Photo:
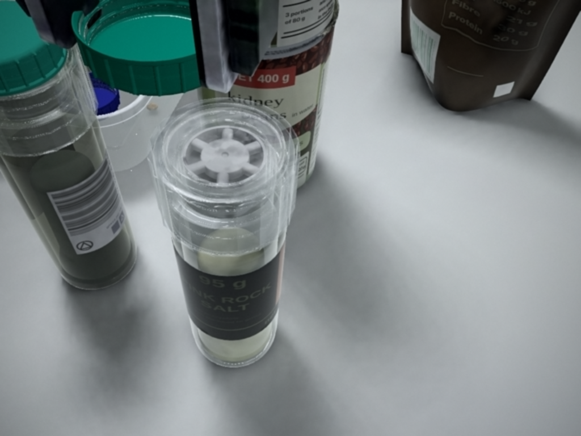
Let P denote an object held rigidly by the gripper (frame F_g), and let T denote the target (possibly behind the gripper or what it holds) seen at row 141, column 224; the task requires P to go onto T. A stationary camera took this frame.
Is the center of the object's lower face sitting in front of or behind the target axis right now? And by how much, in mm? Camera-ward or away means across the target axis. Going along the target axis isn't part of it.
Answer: Behind, 10 mm

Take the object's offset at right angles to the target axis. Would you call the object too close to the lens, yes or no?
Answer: No

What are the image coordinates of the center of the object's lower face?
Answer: (160, 54)

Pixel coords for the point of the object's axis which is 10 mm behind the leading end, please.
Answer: (155, 20)

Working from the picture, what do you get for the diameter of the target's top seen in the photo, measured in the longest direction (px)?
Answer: 123 px

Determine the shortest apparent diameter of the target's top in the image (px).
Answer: 86 px

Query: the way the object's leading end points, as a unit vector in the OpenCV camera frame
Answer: [-0.08, 0.62, 0.78]

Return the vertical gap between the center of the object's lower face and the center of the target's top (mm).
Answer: 25 mm

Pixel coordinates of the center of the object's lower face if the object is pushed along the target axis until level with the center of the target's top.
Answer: (171, 124)
